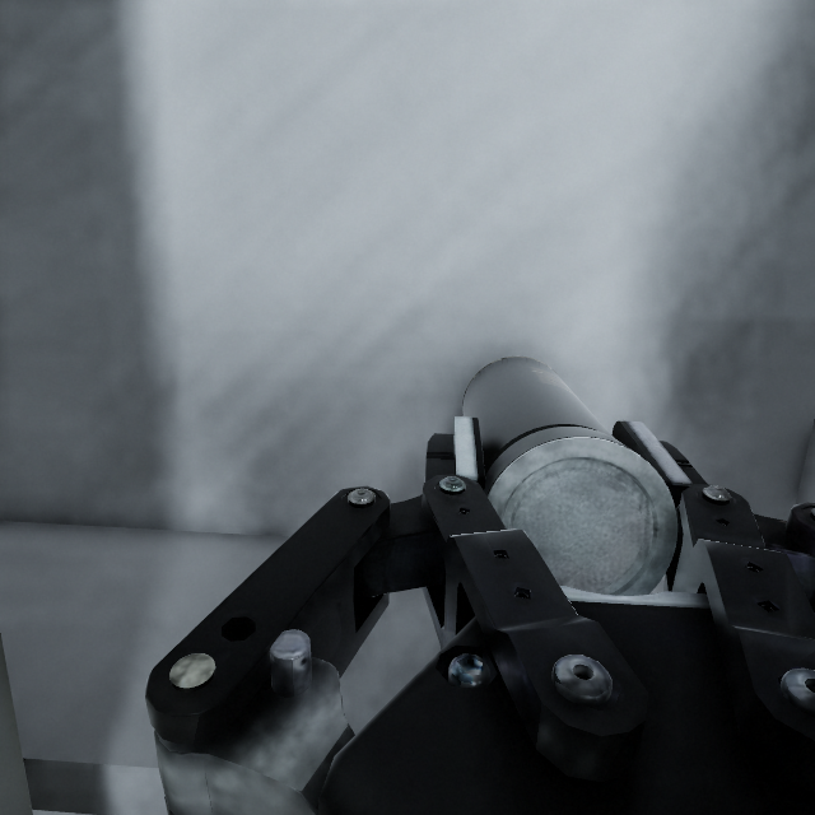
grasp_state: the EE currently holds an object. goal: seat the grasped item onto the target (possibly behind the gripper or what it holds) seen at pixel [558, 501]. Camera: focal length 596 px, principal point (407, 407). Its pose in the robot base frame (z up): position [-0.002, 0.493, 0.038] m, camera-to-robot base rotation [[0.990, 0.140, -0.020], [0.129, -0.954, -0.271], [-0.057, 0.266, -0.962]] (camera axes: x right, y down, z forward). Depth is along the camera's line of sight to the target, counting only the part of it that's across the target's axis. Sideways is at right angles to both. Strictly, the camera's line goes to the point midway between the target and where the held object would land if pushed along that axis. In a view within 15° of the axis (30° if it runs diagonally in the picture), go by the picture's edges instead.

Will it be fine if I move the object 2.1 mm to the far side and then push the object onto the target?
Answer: Not yet. Tilt the object's tail end 3 degrees left and 7 degrees to the far side, pivoting on its leading end. Then make that move, and guide it straight on.

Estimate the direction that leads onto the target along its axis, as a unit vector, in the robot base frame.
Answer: [0.00, 0.00, -1.00]

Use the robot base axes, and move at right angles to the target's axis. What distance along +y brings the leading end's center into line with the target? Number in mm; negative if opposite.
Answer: -1.9

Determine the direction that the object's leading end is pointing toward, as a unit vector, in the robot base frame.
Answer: [0.02, -0.13, -0.99]

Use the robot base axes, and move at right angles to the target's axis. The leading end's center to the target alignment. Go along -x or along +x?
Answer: +x
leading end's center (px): (565, 513)
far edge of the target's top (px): (588, 569)
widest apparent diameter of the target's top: 167 px
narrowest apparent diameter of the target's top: 149 px
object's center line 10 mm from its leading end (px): (574, 528)
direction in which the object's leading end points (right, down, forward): [0.06, -0.14, 0.99]
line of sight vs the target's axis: 26 degrees
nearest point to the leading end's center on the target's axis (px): (567, 521)
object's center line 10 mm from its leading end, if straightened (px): (574, 533)
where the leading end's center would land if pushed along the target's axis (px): (556, 494)
